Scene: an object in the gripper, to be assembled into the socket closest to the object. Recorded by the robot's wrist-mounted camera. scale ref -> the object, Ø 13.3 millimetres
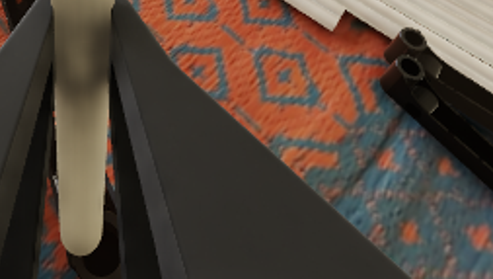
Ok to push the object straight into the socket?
Not yet. Swing the object's rear end 4° to the left and 13° toward the bottom of the picture, pivoting on its bottom. Shift the object 6.3 mm to the right and 4.1 mm toward the bottom of the picture. Then slide it straight in.
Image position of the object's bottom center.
[81, 229]
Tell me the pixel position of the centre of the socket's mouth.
[101, 247]
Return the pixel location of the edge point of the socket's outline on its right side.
[122, 247]
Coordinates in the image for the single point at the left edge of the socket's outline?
[79, 248]
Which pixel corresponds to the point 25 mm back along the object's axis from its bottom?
[81, 189]
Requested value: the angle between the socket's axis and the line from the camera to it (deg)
8
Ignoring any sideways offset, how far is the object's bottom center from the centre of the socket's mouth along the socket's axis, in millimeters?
Hard to tell when looking along the axis: probably 0 to 12 mm. A side view would settle it.
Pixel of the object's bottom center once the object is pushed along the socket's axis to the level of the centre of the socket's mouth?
[81, 231]
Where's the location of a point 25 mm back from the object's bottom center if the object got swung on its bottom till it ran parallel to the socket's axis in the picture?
[74, 212]
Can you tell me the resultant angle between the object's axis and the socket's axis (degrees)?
13
